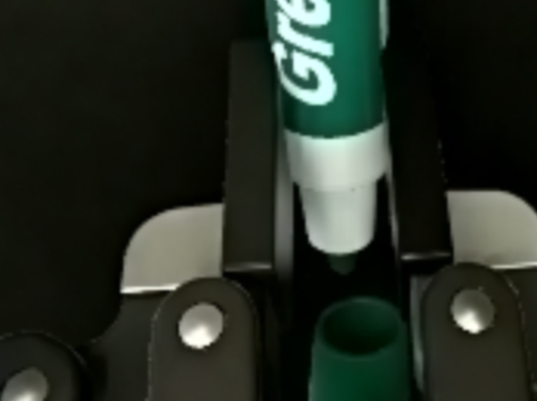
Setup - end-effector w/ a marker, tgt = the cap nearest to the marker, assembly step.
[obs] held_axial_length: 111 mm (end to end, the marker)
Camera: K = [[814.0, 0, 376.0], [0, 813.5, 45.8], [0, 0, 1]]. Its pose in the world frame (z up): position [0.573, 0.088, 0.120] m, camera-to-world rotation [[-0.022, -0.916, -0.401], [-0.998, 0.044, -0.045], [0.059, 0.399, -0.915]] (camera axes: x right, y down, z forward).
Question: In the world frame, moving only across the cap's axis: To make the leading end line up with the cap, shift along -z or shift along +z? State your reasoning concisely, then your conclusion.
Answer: Move right ≈ 2.7 mm, along [0.00, -1.00, 0.01]
Move farther from the camera ≈ -2.0 mm, along [0.00, -0.01, -1.00]
z: 2.7 × 0.01 + -2.0 × -1.0 = 2.0 mm
Final answer: +z
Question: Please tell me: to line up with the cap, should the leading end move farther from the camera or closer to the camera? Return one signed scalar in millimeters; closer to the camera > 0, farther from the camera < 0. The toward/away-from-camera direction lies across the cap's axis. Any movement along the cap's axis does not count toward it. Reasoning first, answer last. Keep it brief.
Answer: Leading end at [343, 268], cap at [361, 326]
Gap along the axis ≈ 10.9 mm
Pushed straight in, it lands at [345, 318]
Its miss has a component of 8.2 px farther from the camera
Scale that way ≈ 4.06 px/mm
Offset = 8.2 / 4.06 = 2.0 mm
Final answer: +2.0
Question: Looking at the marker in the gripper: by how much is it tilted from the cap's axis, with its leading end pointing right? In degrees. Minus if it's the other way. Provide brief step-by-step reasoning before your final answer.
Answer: Leading end at [343, 268]
30 mm back along its center line: [333, 113]
If it were straight, that would be at [337, 113]
The difference has a component of 3.4 px left
At about 6.44 px/mm, that's 3.4 / 6.44 = 0.5 mm
Its rear end leans asin(0.5 / 30) = 1° that way, so its leading end points right
Final answer: +1
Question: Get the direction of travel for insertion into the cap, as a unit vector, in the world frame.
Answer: [-1.00, 0.00, 0.00]
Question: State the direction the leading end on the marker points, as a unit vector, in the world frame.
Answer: [-1.00, -0.01, 0.00]
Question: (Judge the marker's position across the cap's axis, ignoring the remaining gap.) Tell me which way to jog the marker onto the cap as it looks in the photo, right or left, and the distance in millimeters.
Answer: Right, 2.7 millimeters
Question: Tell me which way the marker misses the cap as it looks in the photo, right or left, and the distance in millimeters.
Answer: Left, 2.7 millimeters
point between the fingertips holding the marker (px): [331, 69]
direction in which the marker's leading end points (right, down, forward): [0.04, 0.91, 0.40]
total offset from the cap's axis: 3.3 mm
